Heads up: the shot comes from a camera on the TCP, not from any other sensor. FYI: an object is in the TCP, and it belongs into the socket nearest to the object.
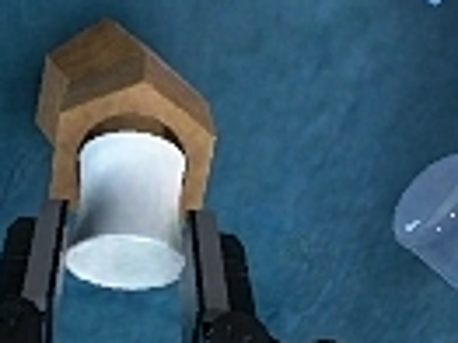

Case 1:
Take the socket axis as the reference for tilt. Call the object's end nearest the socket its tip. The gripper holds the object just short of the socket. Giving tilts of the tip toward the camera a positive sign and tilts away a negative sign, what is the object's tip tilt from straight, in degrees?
+37°

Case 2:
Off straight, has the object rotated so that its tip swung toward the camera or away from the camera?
Toward the camera

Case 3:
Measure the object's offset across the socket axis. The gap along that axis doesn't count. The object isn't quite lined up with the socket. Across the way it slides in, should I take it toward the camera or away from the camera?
away

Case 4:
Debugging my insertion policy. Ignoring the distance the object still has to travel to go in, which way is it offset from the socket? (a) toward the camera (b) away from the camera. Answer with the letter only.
a

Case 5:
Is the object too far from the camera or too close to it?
Too close to the camera, by 5.2 mm.
